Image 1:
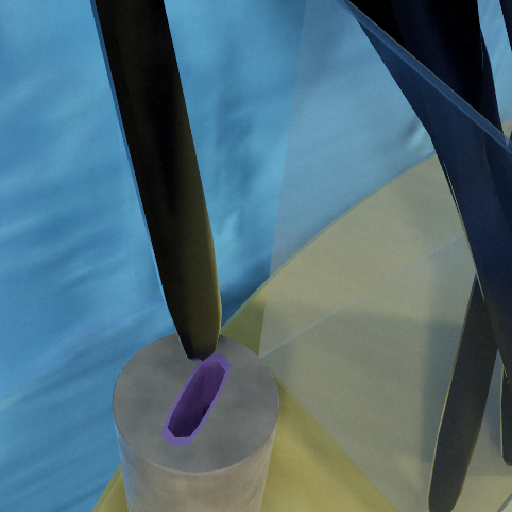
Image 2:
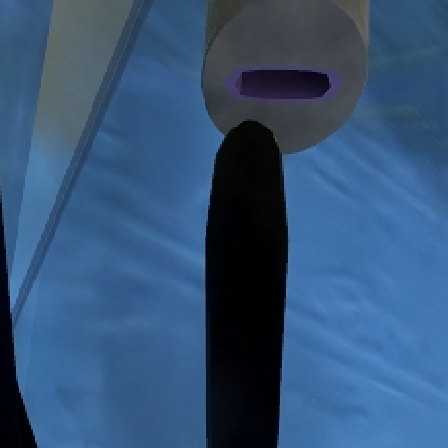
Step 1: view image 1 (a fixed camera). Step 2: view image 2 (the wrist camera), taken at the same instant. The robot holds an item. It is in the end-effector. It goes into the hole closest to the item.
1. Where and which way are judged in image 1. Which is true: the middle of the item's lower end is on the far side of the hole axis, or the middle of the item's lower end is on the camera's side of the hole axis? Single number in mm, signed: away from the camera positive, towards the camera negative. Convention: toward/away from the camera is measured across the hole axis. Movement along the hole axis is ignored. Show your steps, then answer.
Image 1: leading end at [206, 349], hole at [197, 398]
Image 2: leading end at [250, 126], hole at [282, 84]
Let g be the gap along the axis, d the offset away from image 1's camera, and s the offset to the right in image 1
s ≈ 1.3 mm
In image 1 it looks 8.1 mm out along the axis: 0.5 g + 0.87 d - 0.01 s = 8.1
In image 2 it looks -5.1 mm across the axis (right is positive): -0.95 d - 0.31 s = -5.1
Solving: g = 7.6 mm, d = 4.9 mm
=> +4.9
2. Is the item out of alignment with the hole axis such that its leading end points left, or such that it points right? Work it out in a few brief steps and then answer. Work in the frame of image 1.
Leading end at [206, 349]
50 mm back along its center line: [153, 85]
If it were straight, that would be at [214, 103]
The difference has a component of 62.2 px left
At about 9.06 px/mm, that's 62.2 / 9.06 = 6.9 mm
Its rear end leans asin(6.9 / 50) = 8° that way, so its leading end points right
=> Right
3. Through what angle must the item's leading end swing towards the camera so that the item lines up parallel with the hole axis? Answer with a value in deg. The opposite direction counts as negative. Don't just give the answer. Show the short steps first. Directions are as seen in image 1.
If it were straight, the item would be seen about 33° from end-on
It's seen about 37° from end-on
Its rear end leans 37 - 33 = 4° away from the camera, so its leading end points towards the camera
=> -4
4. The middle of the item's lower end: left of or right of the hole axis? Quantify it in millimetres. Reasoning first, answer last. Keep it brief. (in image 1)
Leading end at [206, 349], hole at [197, 398]
Gap along the axis ≈ 7.7 mm
Pushed straight in, it lands at [205, 374]
Its miss has a component of 7.9 px right
Scale that way ≈ 5.97 px/mm
Offset = 7.9 / 5.97 = 1.3 mm
=> Right, 1.3 mm
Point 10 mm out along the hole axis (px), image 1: [197, 366]
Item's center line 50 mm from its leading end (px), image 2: [235, 418]
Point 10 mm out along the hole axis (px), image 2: [280, 134]
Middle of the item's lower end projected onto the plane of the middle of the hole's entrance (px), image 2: [252, 88]
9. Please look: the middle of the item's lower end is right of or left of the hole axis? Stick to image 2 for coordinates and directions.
Left
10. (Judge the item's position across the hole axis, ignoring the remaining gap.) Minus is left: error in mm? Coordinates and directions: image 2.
-5.1 mm
